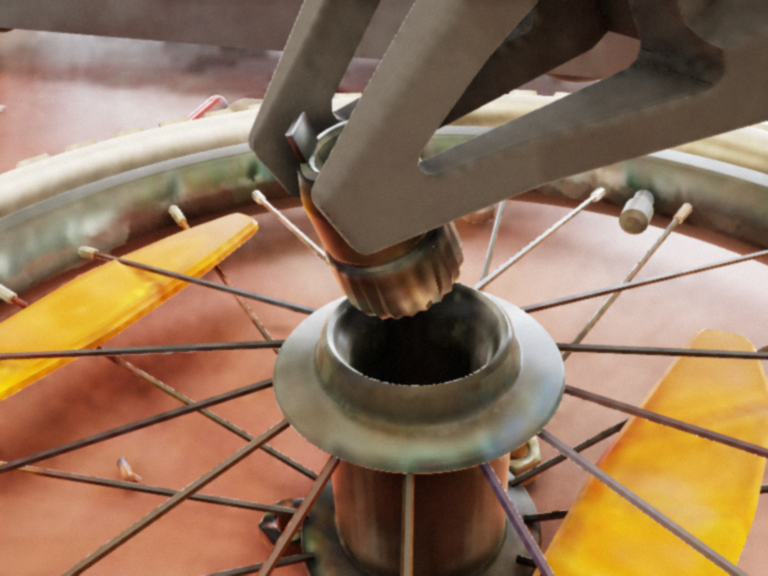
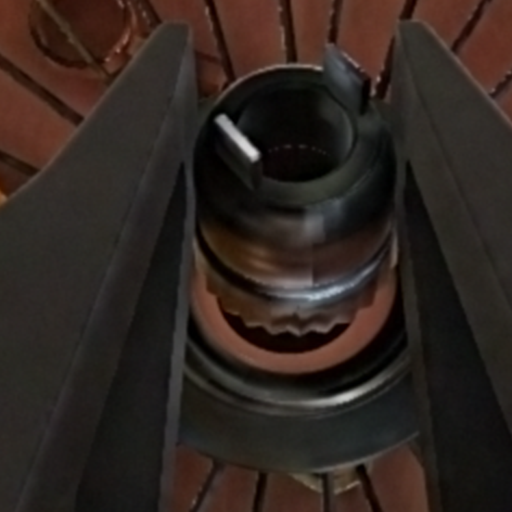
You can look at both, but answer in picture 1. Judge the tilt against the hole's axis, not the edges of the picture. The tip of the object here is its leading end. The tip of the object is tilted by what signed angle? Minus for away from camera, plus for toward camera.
-12.8°
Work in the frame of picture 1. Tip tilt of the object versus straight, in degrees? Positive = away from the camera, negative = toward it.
+12.8°
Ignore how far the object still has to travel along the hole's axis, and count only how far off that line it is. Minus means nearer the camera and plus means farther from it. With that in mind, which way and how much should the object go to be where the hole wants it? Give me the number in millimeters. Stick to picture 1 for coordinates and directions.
+0.8 mm
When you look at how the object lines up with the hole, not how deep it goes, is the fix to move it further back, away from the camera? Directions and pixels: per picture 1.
Yes
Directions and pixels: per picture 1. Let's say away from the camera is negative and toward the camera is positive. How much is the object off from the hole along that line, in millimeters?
+0.8 mm
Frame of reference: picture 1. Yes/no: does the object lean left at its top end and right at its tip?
yes
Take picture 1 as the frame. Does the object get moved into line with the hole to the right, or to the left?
right
